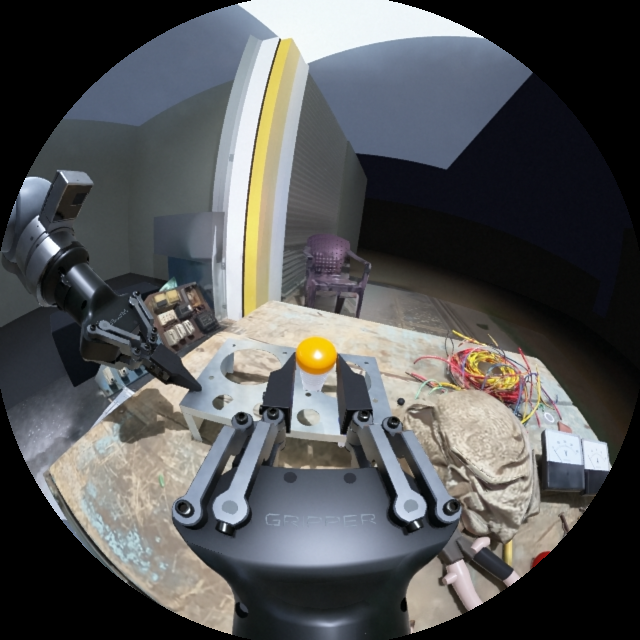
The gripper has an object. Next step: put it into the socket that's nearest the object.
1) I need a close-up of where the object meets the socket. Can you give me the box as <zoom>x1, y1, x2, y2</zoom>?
<zoom>210, 310, 350, 450</zoom>
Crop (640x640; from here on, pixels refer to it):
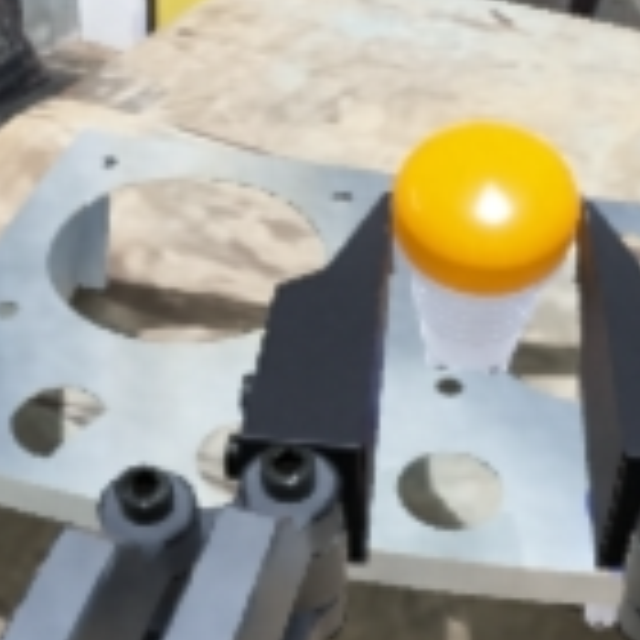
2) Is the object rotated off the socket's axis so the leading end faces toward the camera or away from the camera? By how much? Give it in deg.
away, 20°
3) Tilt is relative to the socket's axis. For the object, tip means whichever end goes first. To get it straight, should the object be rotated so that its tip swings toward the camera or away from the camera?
Toward the camera
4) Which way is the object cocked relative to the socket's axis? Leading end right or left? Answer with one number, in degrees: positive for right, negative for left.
0
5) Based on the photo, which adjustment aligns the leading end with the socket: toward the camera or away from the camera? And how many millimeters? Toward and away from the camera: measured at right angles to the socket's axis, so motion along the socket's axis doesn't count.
toward, 4.0 mm
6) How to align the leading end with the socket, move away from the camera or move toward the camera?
toward
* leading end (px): (467, 347)
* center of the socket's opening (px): (450, 489)
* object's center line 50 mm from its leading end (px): (488, 180)
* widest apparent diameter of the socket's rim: 109 px
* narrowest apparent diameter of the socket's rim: 79 px
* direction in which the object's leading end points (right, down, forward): [-0.09, 0.71, 0.70]
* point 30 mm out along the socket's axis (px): (464, 382)
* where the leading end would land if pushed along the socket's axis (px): (450, 474)
